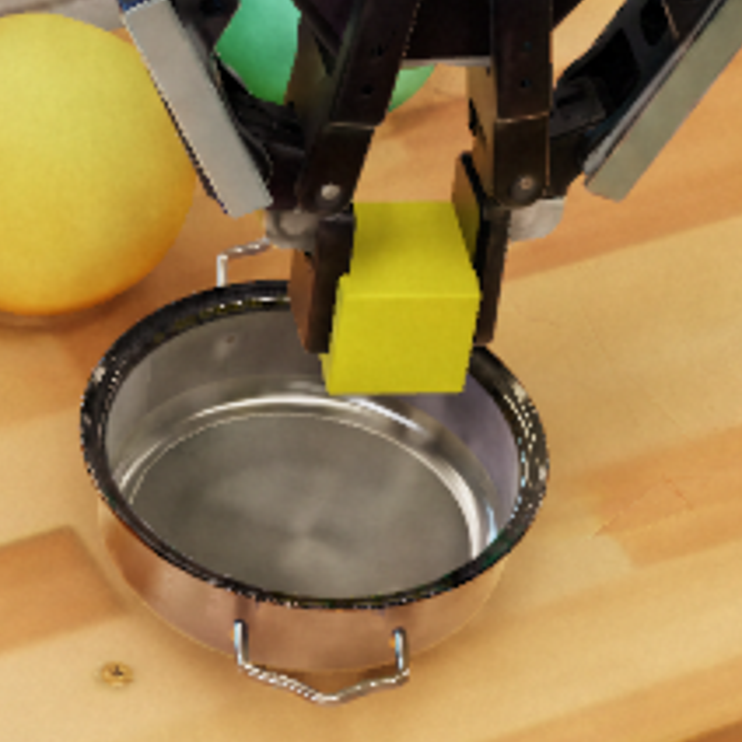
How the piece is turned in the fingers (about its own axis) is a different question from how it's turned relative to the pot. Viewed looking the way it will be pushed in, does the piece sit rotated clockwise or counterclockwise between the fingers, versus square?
clockwise

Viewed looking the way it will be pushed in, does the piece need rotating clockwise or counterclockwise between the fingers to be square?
counterclockwise

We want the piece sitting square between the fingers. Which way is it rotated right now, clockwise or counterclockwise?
Right now it's rotated clockwise, by 3°.

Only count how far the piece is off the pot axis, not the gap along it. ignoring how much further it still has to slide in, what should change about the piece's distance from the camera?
make it closer

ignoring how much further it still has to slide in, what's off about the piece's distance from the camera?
it's too far

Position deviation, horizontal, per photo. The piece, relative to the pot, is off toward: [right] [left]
Right
